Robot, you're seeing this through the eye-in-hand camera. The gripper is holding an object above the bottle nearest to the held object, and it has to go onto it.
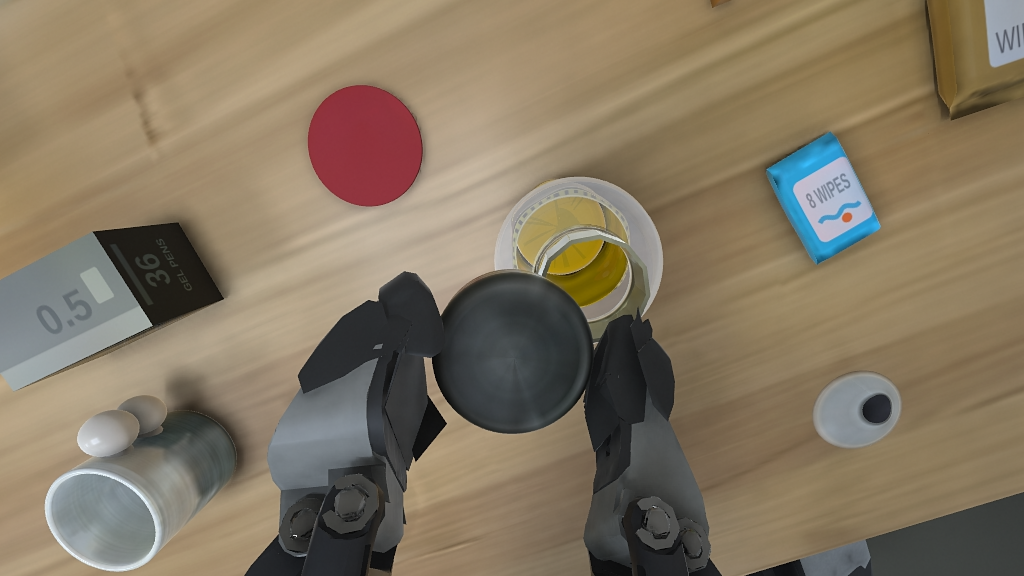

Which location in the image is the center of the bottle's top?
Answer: (593, 290)
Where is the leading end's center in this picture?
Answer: (510, 341)
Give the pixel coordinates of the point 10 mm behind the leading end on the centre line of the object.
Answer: (512, 349)
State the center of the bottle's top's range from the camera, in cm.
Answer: 14.4 cm
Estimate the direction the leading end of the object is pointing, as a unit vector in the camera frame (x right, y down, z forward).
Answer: [-0.05, -0.09, 1.00]
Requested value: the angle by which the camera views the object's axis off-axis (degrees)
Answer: 12°
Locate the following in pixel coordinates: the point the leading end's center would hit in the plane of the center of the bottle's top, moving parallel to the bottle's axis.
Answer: (513, 321)
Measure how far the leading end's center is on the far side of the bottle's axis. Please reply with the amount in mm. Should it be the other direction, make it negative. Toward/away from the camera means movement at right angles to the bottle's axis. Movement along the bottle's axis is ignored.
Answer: 6.5
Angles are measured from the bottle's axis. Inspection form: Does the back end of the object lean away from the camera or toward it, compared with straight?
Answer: The back end leans 7° toward the camera.
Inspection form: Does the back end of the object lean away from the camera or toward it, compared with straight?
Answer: The back end leans 7° toward the camera.
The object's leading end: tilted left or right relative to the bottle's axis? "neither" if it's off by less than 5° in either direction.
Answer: Left
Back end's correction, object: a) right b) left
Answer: b
